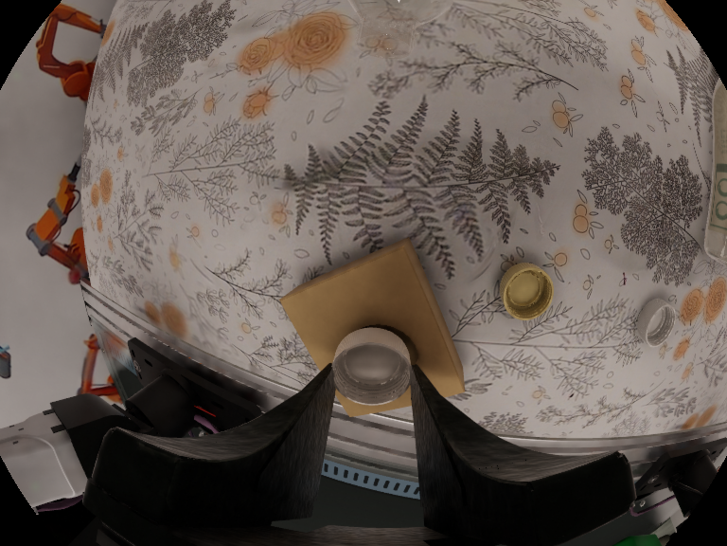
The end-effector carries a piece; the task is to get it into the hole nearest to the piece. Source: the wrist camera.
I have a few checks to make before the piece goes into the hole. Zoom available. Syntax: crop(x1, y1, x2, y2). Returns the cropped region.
crop(270, 250, 440, 420)
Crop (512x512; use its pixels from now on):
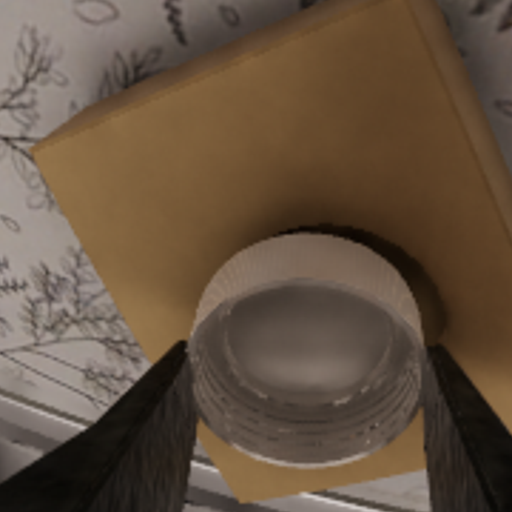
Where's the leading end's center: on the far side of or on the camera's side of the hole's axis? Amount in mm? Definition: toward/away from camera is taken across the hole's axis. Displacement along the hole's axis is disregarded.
Camera's side, 0.6 mm
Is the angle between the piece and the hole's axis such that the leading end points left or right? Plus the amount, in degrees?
Left, 11°
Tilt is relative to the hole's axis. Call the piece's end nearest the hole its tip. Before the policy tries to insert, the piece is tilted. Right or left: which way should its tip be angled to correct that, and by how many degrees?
Right, 11 degrees
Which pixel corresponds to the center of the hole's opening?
[335, 323]
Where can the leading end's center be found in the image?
[308, 325]
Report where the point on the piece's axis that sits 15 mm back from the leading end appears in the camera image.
[305, 376]
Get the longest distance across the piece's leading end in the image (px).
217 px
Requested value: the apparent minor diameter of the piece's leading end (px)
177 px
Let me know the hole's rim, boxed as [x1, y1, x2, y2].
[228, 224, 446, 409]
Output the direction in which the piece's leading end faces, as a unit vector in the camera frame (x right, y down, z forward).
[0.06, -0.30, 0.95]
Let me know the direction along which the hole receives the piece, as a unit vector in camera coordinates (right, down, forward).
[0.25, -0.28, 0.93]
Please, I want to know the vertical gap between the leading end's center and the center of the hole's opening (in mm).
4.4 mm
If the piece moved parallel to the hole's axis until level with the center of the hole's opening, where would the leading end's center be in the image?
[313, 312]
